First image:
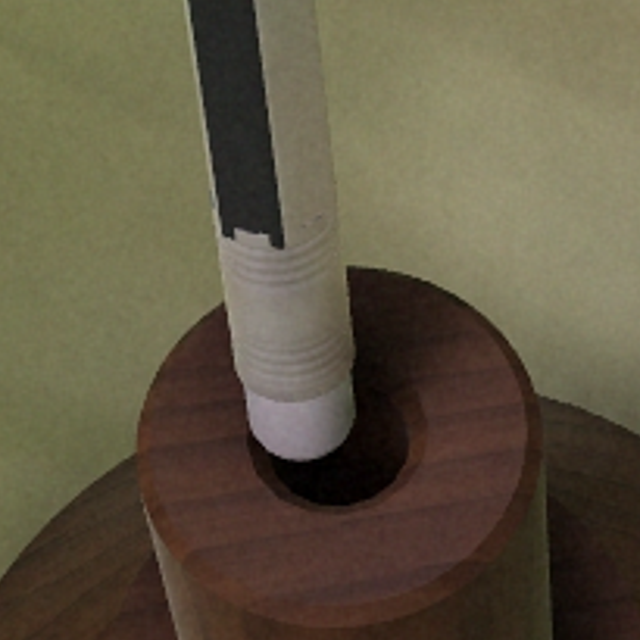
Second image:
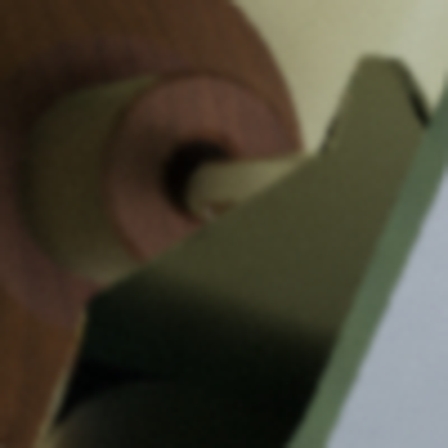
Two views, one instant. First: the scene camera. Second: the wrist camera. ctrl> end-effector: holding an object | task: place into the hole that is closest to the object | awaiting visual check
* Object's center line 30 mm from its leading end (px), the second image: [245, 192]
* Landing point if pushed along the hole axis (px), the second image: [207, 192]
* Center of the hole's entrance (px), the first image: [336, 433]
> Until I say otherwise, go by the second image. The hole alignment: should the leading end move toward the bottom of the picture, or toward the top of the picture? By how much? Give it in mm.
Up, 2.0 mm
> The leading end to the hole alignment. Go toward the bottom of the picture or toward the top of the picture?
Up
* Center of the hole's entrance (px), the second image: [203, 176]
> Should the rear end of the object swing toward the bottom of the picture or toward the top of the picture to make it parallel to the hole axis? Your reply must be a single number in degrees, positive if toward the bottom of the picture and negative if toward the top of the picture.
0
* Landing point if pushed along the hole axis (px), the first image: [305, 440]
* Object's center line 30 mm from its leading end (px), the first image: [258, 77]
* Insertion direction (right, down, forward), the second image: [-0.33, 0.19, 0.92]
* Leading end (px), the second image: [212, 192]
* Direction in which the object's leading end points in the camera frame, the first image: [0.11, 0.74, 0.67]
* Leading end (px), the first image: [303, 427]
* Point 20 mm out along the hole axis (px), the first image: [312, 269]
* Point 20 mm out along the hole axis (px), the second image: [262, 172]
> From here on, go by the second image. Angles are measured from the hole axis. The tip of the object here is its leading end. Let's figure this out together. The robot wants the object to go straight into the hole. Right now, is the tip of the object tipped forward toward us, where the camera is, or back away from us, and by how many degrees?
Back away from us, 13 degrees.
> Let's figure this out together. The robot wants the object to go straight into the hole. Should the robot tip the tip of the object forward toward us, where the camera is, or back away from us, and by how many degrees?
Forward toward us, 13 degrees.
